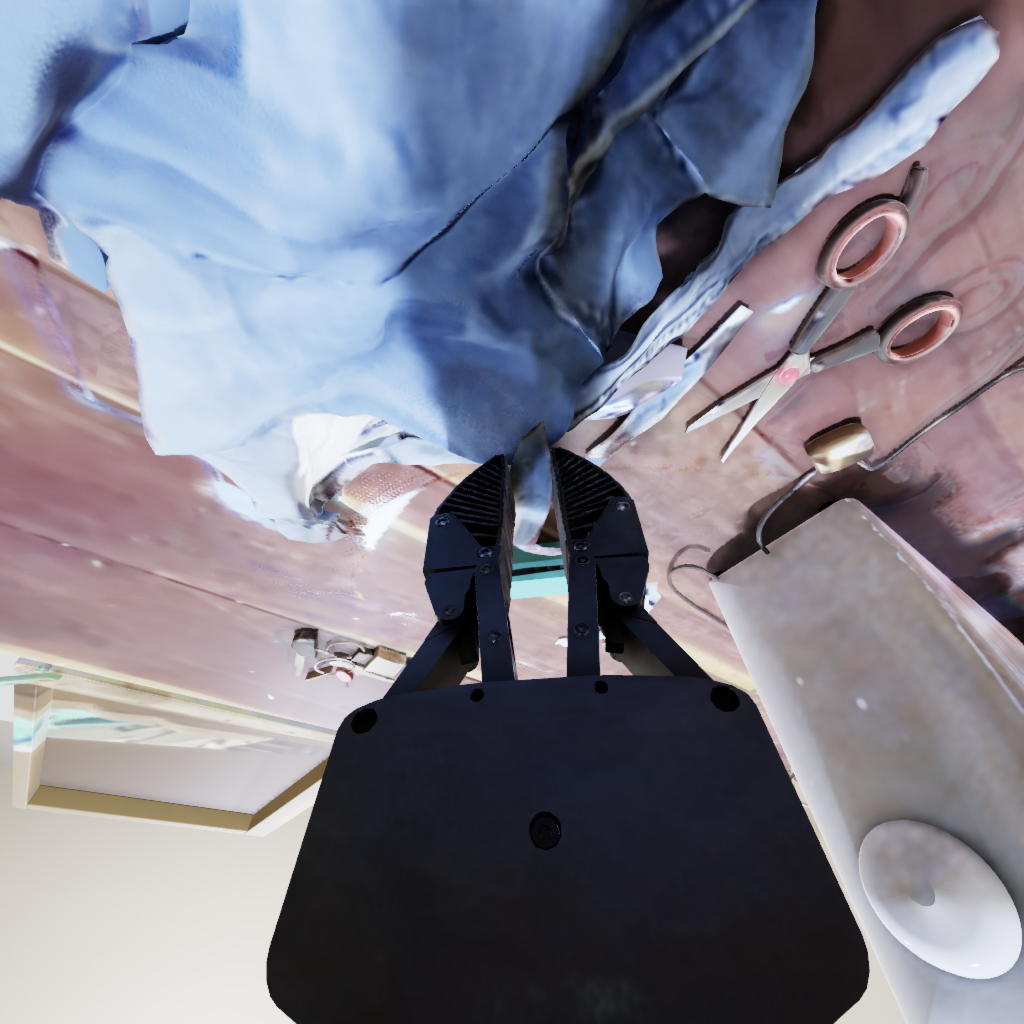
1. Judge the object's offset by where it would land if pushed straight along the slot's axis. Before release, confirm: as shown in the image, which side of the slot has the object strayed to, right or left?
Right
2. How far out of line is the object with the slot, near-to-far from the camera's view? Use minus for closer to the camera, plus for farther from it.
+6.1 mm
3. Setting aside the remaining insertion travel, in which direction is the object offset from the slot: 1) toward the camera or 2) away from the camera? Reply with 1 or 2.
2
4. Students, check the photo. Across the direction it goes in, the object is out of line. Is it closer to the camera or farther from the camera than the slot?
Farther
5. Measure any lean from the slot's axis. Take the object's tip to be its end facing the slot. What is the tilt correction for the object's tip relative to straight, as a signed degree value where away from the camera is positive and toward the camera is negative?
-1.7°
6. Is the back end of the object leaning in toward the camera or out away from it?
toward
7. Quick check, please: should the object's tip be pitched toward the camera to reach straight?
Yes
